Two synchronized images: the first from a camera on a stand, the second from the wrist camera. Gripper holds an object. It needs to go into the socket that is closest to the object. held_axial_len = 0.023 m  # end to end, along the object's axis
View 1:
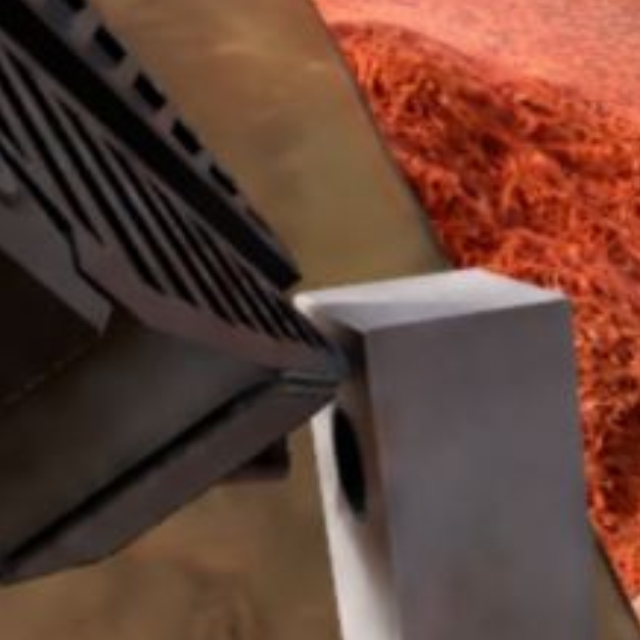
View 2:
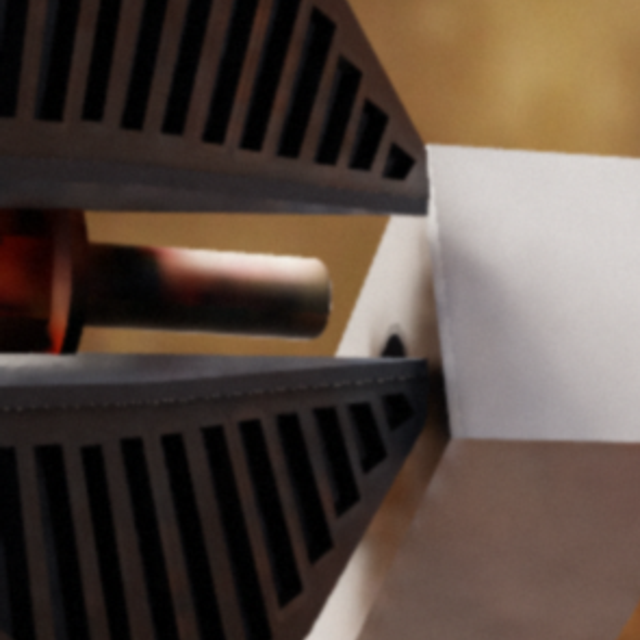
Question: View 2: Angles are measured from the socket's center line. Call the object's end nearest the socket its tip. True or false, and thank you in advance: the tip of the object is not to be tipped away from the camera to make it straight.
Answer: True
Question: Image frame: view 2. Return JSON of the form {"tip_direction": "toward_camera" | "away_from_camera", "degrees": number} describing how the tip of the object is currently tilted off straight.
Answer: {"tip_direction": "away_from_camera", "degrees": 8}
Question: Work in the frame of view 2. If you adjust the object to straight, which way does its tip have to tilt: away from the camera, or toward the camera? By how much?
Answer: Toward the camera, 8 degrees
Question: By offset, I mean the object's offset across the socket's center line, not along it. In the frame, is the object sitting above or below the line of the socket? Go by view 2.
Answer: Above
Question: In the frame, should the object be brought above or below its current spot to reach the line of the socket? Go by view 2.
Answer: Below
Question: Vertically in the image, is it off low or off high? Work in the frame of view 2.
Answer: High
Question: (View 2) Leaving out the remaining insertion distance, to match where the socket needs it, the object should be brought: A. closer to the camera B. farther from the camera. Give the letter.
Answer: A
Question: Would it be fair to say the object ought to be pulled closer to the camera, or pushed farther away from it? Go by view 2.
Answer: pulled
